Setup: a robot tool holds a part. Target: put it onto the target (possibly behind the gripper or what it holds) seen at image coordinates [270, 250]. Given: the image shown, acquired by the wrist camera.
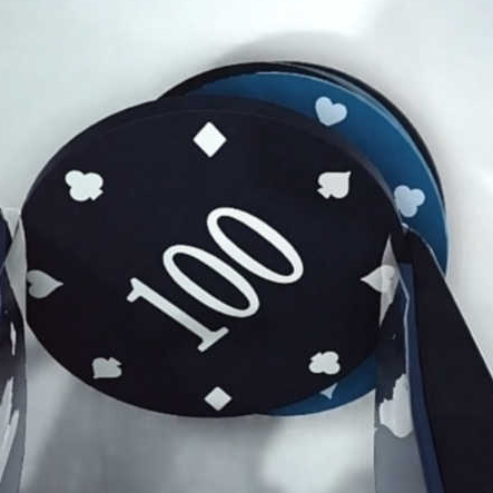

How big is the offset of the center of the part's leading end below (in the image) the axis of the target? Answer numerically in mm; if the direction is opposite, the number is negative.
-0.7
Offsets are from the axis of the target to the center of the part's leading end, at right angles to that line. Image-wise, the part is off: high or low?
High
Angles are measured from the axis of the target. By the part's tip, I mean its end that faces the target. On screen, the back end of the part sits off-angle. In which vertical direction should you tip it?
Up
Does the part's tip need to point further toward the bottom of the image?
Yes
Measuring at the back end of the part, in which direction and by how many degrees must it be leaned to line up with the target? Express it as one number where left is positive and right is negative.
+13°
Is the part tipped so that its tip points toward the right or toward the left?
Its tip points toward the left.
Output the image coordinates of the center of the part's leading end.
x=214, y=262
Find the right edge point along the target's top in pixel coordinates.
x=448, y=256
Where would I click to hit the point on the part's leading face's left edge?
x=22, y=283
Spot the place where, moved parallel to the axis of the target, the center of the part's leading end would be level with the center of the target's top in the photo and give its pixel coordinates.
x=239, y=242
